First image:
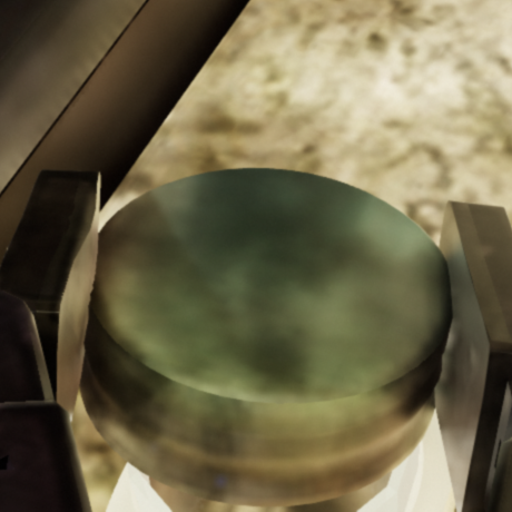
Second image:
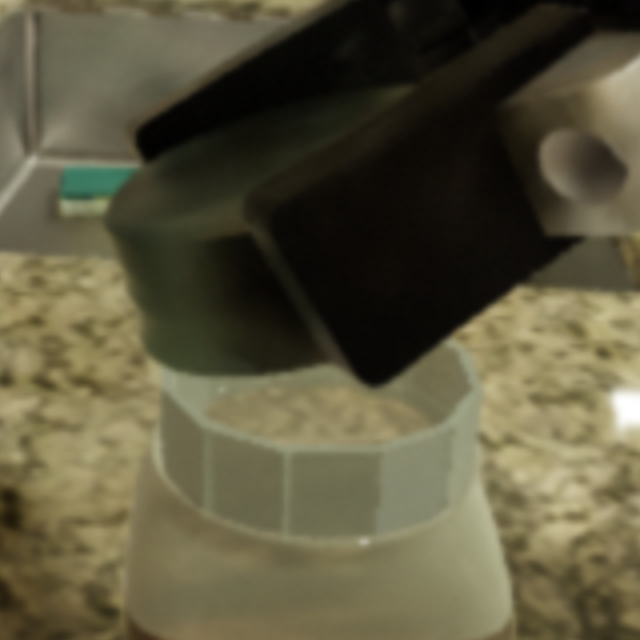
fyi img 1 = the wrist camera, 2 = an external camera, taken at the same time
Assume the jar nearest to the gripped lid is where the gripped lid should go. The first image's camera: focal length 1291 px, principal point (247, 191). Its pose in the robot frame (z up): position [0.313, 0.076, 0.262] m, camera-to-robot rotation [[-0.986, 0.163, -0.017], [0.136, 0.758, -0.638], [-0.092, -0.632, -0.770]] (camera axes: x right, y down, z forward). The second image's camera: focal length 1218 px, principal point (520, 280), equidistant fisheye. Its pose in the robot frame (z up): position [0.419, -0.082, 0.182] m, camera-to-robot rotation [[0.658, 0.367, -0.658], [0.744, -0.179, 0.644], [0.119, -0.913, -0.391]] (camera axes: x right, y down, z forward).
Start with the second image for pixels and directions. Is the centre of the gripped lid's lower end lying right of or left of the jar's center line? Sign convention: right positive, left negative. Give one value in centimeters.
0.0
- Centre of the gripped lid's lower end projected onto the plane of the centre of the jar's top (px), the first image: (266, 415)
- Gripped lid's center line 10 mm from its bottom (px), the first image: (265, 306)
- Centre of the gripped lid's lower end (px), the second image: (326, 280)
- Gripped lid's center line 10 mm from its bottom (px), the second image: (303, 200)
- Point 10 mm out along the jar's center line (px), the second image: (324, 292)
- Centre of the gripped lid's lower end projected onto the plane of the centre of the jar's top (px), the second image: (321, 369)
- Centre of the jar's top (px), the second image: (320, 368)

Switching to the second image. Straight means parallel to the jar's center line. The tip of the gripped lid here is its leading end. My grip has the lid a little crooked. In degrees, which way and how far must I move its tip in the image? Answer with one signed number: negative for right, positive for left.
19°
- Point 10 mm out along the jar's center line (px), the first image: (261, 375)
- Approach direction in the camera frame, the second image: [-0.12, 0.91, 0.39]
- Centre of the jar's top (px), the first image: (267, 415)
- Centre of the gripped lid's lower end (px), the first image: (258, 369)

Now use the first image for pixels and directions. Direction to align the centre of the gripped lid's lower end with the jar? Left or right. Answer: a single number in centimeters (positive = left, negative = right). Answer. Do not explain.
0.0
